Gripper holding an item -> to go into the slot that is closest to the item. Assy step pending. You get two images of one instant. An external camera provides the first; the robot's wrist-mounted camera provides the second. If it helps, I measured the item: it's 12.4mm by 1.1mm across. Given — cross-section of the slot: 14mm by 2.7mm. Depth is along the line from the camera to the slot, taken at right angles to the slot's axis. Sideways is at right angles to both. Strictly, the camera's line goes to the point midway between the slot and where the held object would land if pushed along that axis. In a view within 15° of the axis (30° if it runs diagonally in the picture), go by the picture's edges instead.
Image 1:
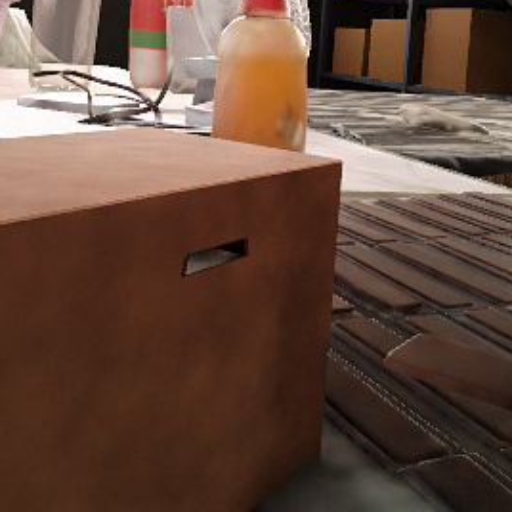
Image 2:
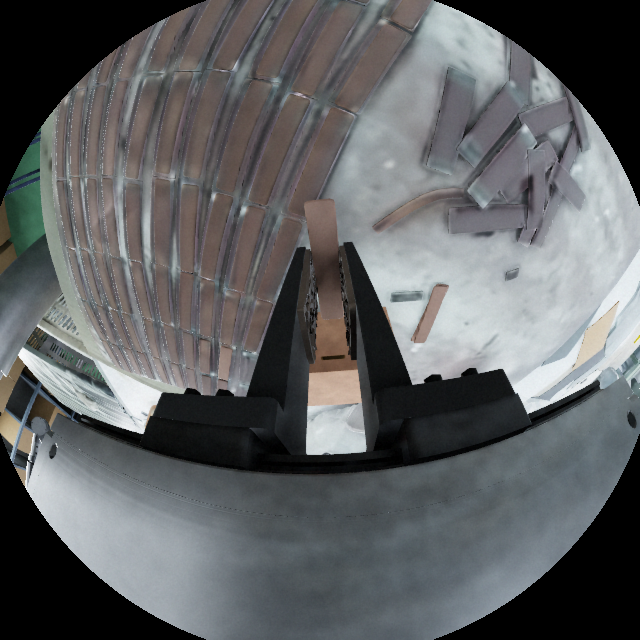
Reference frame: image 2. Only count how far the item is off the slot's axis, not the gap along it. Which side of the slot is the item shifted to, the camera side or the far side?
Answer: The far side, 4 mm.

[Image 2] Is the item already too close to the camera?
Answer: No
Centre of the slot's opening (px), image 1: x=217, y=255
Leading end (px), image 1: x=400, y=345
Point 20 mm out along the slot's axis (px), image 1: x=337, y=289
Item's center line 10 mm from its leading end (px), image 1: x=480, y=371
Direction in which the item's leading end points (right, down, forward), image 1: [-0.82, -0.08, 0.56]
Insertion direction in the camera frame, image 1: [-0.82, -0.07, 0.56]
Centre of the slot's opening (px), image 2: x=333, y=357
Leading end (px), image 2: x=332, y=319
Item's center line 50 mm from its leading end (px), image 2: x=323, y=234
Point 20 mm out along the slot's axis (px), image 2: x=330, y=337
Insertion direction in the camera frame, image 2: [0.12, 0.71, 0.70]
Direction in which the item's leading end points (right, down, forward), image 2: [0.11, 0.71, 0.69]
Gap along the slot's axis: 30 mm
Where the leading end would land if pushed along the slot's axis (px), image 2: x=336, y=352
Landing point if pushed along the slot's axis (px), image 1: x=206, y=285
